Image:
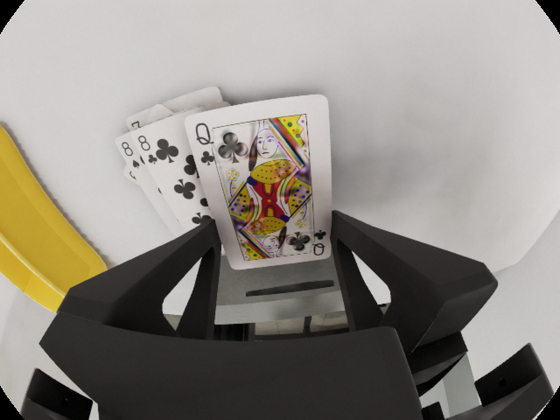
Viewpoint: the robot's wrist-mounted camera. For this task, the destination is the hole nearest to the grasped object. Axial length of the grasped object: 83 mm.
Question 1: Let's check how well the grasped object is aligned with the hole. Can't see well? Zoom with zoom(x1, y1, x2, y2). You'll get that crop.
zoom(100, 70, 400, 370)
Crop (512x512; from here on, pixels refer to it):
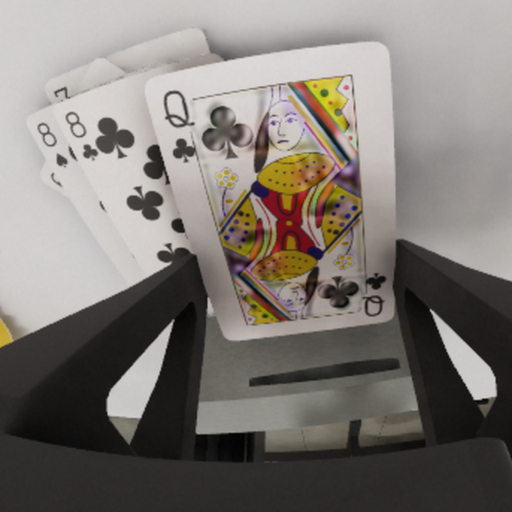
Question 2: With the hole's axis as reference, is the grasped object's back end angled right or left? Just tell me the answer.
Right
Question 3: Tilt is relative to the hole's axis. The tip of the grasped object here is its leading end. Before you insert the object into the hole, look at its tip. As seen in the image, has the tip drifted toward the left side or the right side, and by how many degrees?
The left side, 4 degrees
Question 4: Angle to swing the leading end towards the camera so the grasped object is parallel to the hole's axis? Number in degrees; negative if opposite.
-9
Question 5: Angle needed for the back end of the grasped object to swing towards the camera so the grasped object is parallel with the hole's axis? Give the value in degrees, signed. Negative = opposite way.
9
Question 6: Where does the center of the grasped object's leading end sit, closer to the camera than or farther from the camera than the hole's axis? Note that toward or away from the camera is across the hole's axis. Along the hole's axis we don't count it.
Closer
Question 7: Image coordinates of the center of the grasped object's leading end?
(309,332)
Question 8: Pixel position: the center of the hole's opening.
(323,372)
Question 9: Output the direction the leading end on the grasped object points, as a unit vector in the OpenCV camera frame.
[0.13, 0.82, 0.56]
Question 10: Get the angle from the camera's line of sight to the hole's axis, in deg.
27
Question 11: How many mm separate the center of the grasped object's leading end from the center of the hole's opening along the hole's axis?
34.2 mm
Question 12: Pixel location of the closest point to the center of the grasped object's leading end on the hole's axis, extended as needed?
(309,326)
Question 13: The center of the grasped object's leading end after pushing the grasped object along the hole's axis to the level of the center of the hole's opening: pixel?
(323,377)
